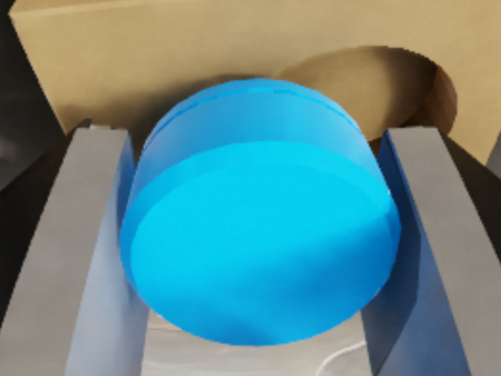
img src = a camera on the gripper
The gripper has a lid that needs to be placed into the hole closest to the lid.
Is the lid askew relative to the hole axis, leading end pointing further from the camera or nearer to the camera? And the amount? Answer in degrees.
21° further

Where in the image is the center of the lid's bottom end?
[255, 185]

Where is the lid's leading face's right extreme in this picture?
[371, 163]

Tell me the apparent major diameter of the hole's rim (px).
227

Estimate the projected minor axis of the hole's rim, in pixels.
143

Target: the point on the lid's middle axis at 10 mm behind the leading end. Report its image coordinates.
[260, 236]

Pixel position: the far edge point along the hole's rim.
[351, 193]

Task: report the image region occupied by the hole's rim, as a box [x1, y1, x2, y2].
[235, 45, 457, 195]

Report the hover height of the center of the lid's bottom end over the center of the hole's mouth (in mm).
7.2

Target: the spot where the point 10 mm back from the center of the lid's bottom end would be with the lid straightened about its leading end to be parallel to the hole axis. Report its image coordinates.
[260, 255]

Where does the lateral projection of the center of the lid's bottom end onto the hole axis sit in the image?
[359, 175]

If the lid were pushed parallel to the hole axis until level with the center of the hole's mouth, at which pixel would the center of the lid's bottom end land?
[253, 141]
